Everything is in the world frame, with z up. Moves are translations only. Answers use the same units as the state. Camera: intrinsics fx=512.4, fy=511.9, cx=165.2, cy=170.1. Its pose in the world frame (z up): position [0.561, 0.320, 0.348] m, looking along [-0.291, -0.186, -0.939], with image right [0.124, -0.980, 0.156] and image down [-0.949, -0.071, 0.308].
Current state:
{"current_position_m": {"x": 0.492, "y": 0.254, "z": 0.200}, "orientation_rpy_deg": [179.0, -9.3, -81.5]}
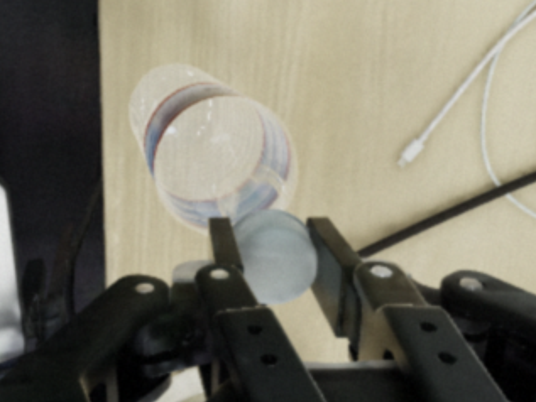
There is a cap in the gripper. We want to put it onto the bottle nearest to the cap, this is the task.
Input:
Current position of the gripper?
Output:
{"x": 0.492, "y": 0.254, "z": 0.200}
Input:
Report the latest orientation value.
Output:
[179.0, -9.3, -81.5]
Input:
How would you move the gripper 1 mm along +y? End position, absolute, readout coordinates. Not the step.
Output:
{"x": 0.492, "y": 0.255, "z": 0.200}
